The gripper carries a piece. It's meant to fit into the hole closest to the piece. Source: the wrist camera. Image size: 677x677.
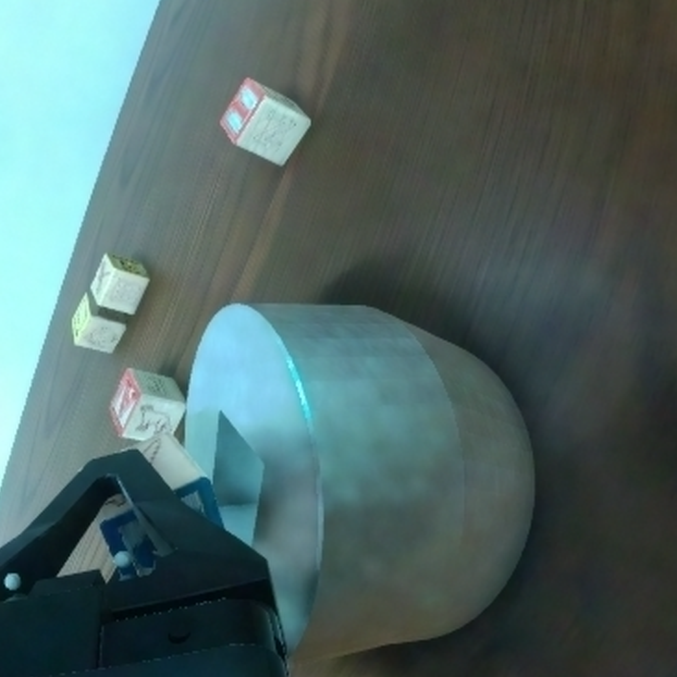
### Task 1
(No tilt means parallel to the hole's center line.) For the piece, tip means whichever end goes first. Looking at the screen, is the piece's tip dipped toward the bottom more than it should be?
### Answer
No
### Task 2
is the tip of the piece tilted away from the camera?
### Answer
no
